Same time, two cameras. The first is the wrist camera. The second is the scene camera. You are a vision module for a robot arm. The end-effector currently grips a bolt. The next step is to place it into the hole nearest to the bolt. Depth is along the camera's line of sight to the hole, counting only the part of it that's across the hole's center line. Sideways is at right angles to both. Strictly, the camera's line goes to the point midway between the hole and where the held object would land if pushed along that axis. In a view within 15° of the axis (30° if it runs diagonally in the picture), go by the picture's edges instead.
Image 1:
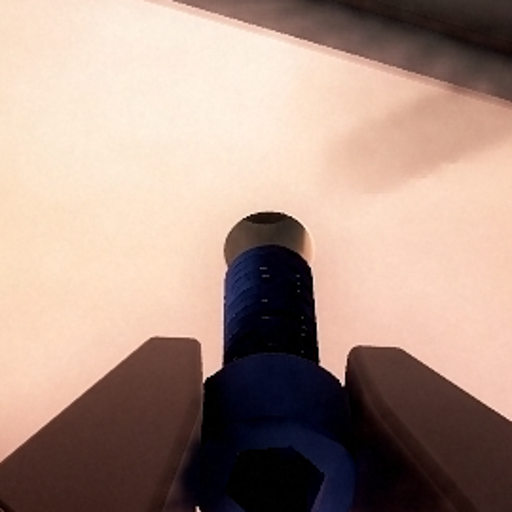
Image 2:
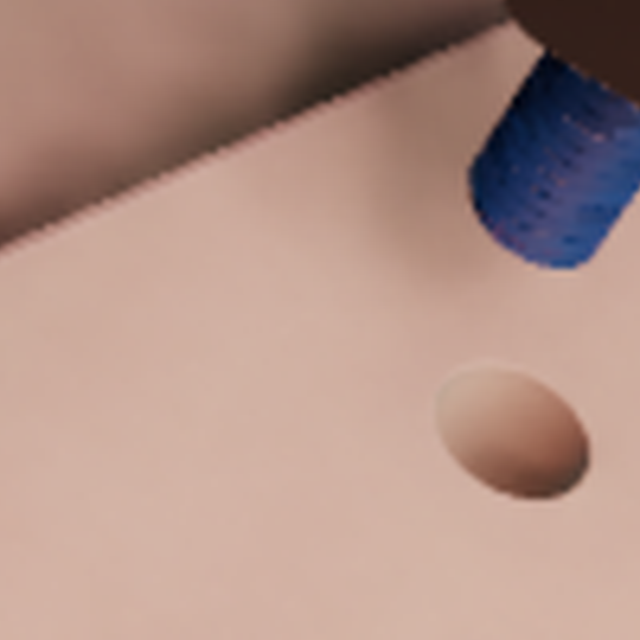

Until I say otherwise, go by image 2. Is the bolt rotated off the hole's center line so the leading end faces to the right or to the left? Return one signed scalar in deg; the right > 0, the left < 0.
-1

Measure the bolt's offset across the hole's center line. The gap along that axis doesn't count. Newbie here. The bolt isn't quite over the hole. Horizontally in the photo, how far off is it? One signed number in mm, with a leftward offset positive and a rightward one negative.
+5 mm

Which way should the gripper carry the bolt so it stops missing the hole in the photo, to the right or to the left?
It should carry it to the right.

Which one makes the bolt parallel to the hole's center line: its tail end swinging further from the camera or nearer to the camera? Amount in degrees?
further, 1°
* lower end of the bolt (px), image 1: [268, 279]
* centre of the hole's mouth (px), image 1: [268, 251]
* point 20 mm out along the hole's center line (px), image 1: [275, 361]
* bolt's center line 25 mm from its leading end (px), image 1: [273, 454]
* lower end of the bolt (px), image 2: [534, 207]
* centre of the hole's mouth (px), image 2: [513, 430]
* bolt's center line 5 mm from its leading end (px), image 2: [573, 148]
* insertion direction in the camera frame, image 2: [-0.42, 0.63, 0.66]
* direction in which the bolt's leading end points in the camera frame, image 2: [-0.43, 0.61, 0.67]
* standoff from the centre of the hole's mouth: 15 mm
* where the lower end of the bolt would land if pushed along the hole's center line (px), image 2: [428, 378]
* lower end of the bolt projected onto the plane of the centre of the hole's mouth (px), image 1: [264, 204]

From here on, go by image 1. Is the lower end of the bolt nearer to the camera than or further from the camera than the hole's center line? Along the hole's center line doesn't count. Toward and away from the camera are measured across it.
nearer

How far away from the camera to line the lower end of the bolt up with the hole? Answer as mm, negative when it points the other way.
5

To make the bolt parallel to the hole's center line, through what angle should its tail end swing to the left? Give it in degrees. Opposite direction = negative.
-1
